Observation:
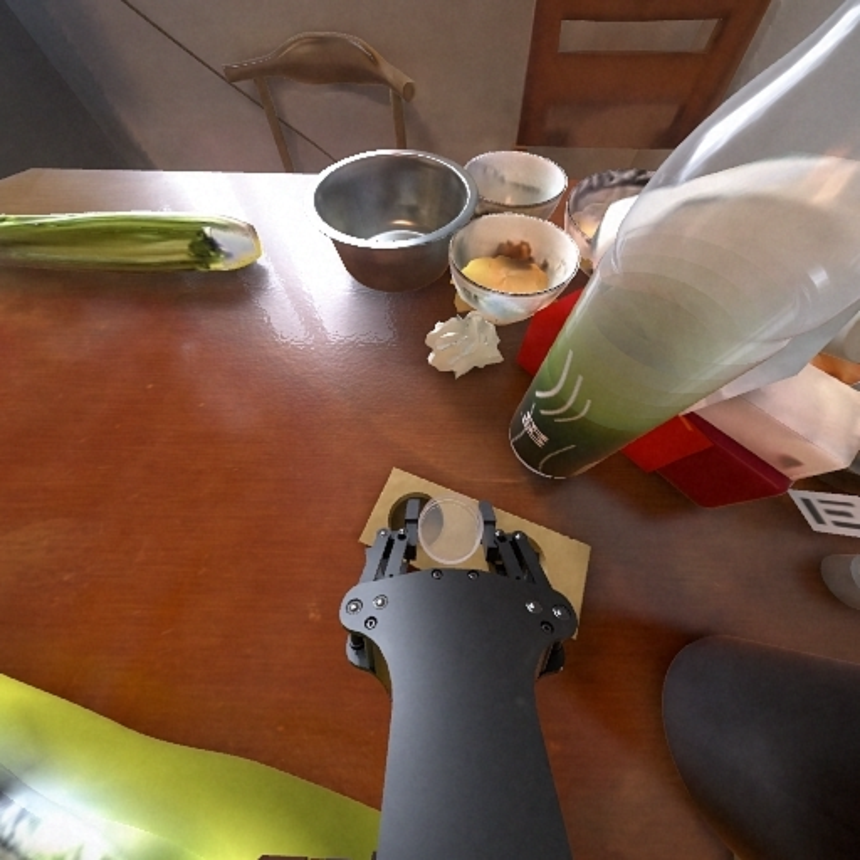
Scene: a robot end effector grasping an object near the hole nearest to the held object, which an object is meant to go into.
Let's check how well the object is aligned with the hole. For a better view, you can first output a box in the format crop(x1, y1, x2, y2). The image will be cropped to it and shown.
crop(370, 430, 590, 650)
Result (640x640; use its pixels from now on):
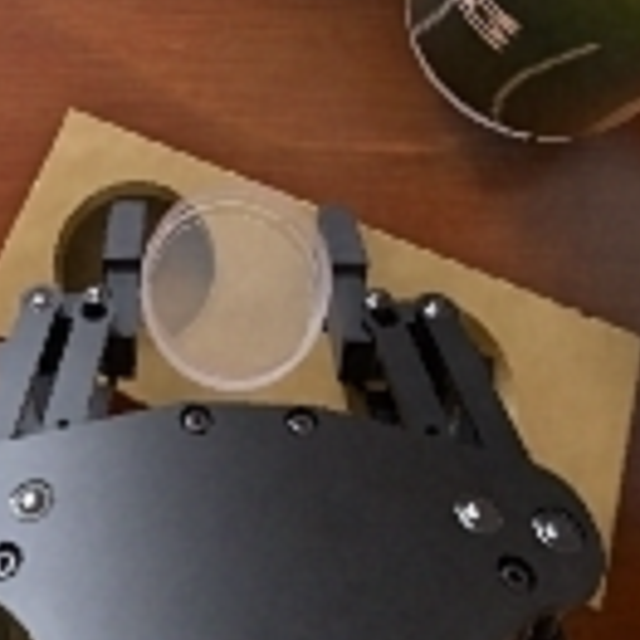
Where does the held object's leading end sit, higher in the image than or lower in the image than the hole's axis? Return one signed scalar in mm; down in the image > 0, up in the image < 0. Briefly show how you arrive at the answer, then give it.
Bottom at (230, 296), hole at (134, 261)
Gap along the axis ≈ 18.9 mm
Pushed straight in, it lands at (225, 305)
Its miss has a component of 43.9 px down in the image
Scale that way ≈ 4.52 px/mm
Offset = 43.9 / 4.52 = 9.7 mm
So: 9.7
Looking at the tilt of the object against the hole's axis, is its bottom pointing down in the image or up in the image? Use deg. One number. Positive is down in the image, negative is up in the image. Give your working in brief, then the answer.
Bottom at (230, 296)
20 mm back along its center line: (237, 275)
If it were straight, that would be at (236, 285)
The difference has a component of 10.2 px up in the image
At about 5.57 px/mm, that's 10.2 / 5.57 = 1.8 mm
Its tail end leans asin(1.8 / 20) = 5° that way, so its bottom points down in the image
So: 5
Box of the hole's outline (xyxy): [52, 180, 215, 349]
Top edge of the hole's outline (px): (135, 180)
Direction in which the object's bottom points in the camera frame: [-0.01, 0.51, 0.86]
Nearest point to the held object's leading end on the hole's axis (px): (130, 248)
